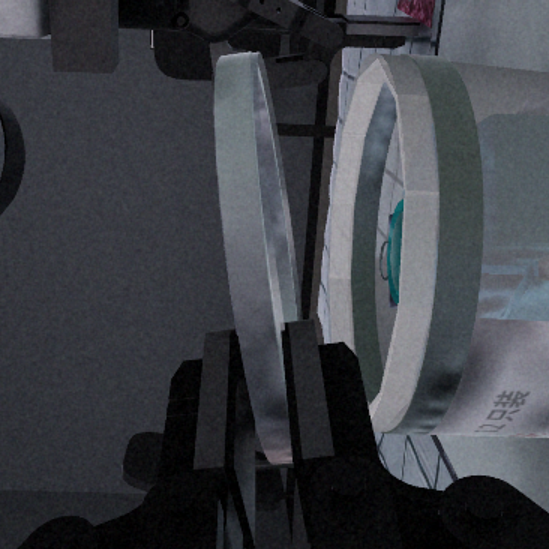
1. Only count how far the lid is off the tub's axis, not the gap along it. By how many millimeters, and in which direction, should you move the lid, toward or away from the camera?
9.7 mm away from the camera

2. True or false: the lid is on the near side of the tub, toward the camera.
True

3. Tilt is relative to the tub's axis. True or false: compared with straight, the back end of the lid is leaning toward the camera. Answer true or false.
false

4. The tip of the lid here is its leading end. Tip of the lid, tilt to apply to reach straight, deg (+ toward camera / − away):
-9°

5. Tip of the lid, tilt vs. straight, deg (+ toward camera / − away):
9°

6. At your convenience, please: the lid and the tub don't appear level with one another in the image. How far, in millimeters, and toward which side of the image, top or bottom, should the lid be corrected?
Toward the top, 5.0 mm

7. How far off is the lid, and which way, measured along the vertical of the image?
5.0 mm toward the bottom

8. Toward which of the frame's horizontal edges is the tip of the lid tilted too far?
Toward the top edge
